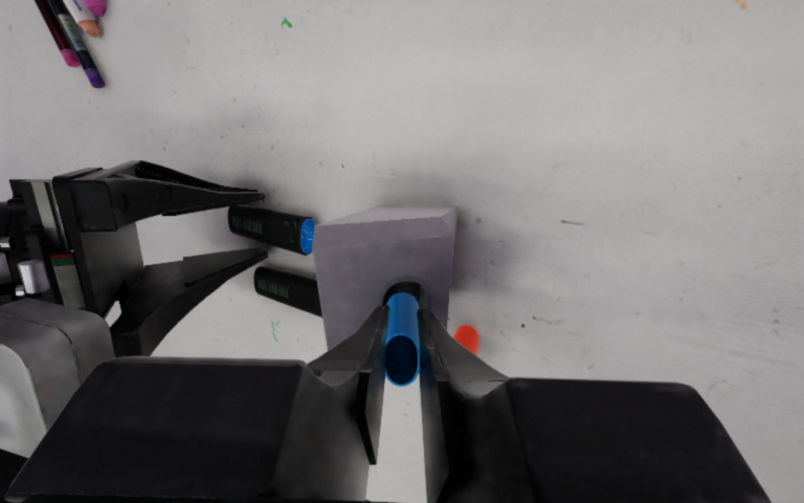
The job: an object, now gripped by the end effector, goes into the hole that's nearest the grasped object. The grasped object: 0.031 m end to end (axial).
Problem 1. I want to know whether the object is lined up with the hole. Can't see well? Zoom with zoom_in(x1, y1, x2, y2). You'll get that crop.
zoom_in(340, 270, 490, 420)
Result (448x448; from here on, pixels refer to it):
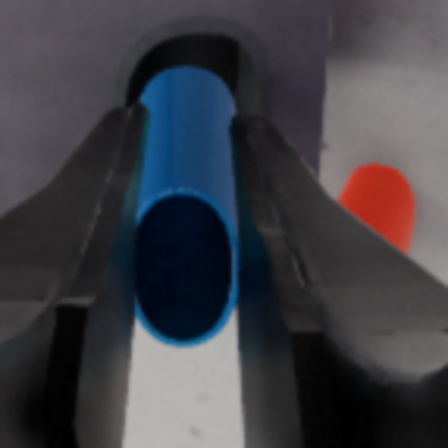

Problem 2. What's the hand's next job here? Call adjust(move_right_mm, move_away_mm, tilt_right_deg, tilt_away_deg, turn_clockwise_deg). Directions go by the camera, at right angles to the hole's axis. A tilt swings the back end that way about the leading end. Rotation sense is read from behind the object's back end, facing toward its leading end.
adjust(1.9, -1.3, 9, 9, 0)

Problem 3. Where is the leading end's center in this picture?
(187, 140)

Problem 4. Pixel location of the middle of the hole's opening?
(193, 117)

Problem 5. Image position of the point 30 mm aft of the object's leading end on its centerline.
(182, 267)

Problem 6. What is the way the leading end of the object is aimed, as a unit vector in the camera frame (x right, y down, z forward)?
[0.02, -0.38, 0.93]

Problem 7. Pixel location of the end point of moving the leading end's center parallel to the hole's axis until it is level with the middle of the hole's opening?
(183, 127)
